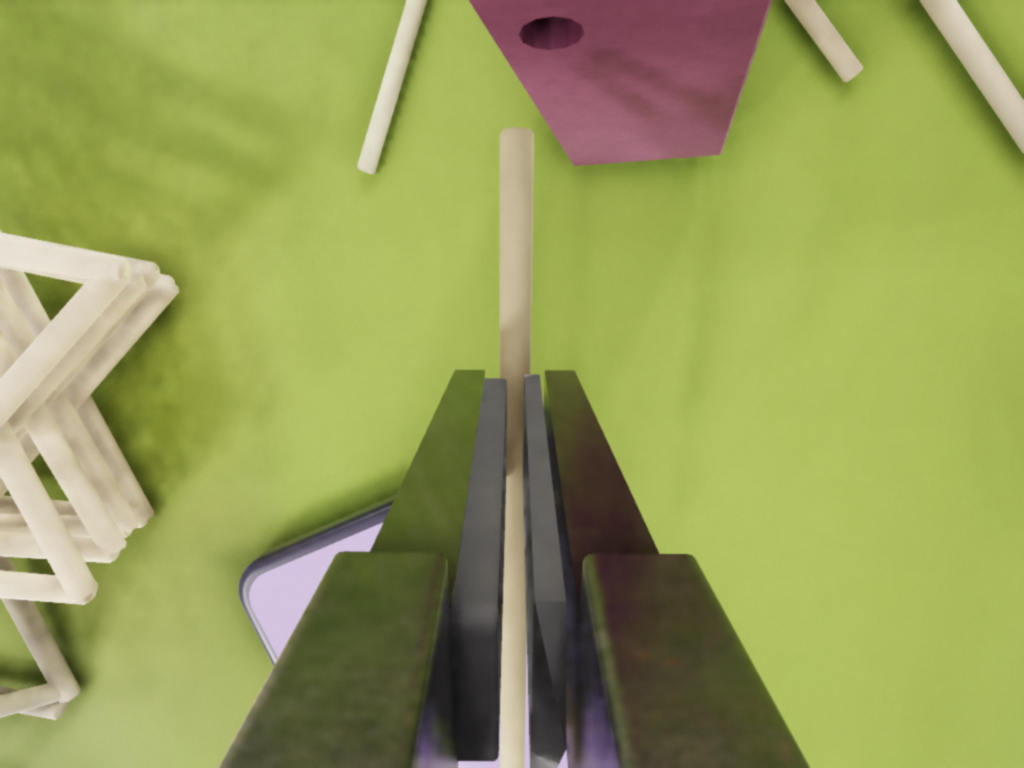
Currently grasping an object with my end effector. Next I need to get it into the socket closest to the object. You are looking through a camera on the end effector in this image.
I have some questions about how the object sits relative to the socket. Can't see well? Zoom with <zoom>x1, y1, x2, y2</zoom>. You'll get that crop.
<zoom>350, 0, 920, 570</zoom>
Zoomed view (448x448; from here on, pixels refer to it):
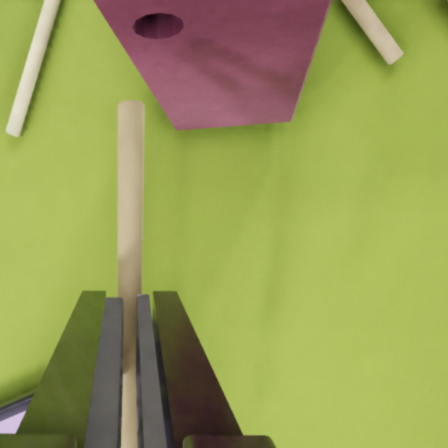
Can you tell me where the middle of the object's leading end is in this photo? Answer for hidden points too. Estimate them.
(131, 102)
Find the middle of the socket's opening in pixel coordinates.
(158, 26)
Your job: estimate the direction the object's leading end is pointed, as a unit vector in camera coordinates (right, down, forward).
[0.01, -0.97, -0.25]
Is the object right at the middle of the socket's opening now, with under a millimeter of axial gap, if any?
No
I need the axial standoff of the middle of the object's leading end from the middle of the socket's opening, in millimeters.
11.9
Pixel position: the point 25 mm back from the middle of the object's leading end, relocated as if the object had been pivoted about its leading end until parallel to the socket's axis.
(131, 263)
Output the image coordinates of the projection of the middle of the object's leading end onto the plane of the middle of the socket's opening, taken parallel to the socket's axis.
(131, 20)
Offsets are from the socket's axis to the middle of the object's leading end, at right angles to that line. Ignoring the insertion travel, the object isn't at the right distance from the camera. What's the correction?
Move it farther from the camera.
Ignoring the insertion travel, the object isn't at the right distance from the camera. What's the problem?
It's too close to the camera.
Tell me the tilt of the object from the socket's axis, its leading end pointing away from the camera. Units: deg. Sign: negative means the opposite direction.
-7
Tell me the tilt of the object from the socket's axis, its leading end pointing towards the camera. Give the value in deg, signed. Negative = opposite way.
7
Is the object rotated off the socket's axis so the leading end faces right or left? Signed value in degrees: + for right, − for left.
1
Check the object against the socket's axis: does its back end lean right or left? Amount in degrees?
1° left
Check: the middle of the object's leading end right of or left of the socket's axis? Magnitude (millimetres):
4.2 mm left
